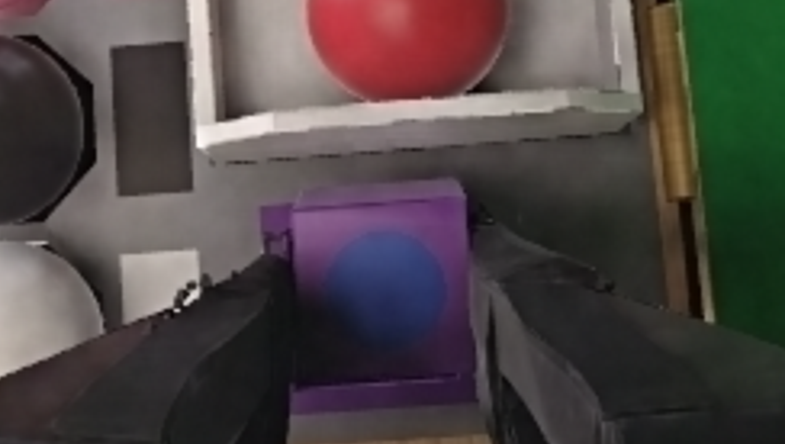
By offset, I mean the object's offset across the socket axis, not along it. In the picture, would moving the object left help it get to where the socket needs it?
Yes

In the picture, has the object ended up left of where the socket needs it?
No

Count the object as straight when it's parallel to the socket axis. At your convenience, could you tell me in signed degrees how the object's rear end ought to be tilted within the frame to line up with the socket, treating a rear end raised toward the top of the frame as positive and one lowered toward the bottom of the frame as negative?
+12°

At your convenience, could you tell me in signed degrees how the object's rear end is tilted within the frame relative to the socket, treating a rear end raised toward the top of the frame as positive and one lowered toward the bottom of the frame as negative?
-12°

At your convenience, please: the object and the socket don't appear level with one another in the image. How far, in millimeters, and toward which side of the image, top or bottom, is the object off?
Toward the top, 5.9 mm
